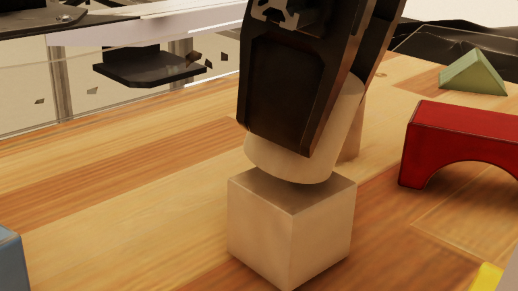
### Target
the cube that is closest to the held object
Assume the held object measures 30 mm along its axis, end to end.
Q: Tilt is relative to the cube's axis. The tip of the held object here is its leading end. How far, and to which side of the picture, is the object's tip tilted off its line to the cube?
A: 14° to the left

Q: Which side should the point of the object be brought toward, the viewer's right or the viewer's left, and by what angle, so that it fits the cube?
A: The viewer's right, 14°

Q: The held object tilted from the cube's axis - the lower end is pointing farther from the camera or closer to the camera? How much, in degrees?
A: 0°

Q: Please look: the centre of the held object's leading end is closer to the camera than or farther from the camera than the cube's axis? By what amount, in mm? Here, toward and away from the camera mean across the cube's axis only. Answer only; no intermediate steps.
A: 2 mm farther
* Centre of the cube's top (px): (292, 179)
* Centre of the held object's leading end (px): (287, 158)
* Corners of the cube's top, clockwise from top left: (225, 176), (292, 149), (359, 182), (292, 216)
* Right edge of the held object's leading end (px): (331, 171)
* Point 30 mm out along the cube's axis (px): (298, 90)
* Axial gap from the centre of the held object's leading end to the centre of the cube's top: 7 mm
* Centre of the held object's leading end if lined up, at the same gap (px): (293, 161)
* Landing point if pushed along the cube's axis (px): (286, 176)
